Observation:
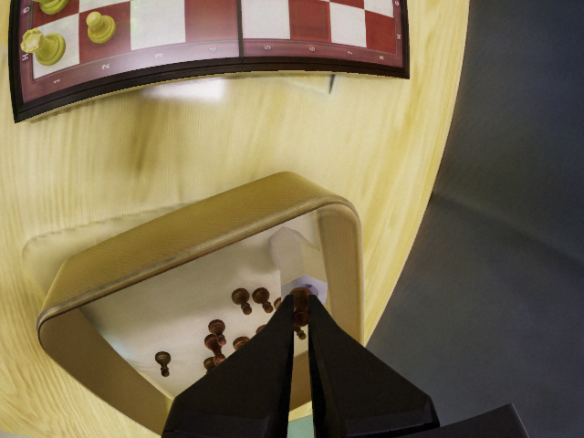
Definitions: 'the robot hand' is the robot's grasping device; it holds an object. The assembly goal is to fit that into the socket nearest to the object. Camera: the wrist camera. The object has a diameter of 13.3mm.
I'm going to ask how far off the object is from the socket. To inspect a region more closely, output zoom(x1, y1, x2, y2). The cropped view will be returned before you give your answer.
zoom(240, 230, 370, 360)
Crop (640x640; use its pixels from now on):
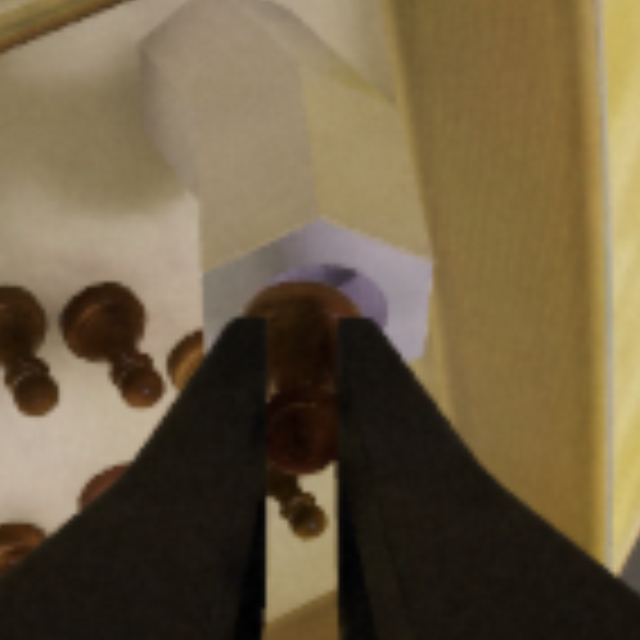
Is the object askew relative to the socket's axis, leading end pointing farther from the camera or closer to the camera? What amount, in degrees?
12 degrees farther
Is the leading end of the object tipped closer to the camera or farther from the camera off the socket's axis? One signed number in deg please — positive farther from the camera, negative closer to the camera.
12
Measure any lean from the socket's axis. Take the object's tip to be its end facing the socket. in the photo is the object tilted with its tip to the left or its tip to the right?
right
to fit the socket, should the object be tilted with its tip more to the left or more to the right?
left
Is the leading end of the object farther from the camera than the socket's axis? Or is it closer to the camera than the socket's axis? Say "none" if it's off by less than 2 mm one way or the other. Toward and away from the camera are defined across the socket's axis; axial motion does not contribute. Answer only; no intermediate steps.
Closer
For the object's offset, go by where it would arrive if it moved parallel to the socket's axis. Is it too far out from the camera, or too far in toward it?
Too far in toward the camera, 8.2 mm.
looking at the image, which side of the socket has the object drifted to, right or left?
left
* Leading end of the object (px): (300, 334)
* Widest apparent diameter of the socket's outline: 143 px
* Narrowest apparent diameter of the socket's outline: 100 px
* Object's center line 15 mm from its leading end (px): (299, 423)
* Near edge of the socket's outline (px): (311, 264)
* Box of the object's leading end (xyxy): [233, 277, 367, 387]
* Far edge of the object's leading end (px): (305, 387)
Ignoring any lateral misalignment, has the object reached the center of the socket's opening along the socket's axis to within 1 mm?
No
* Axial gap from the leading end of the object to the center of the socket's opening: 10.5 mm
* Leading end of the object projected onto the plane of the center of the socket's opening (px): (293, 264)
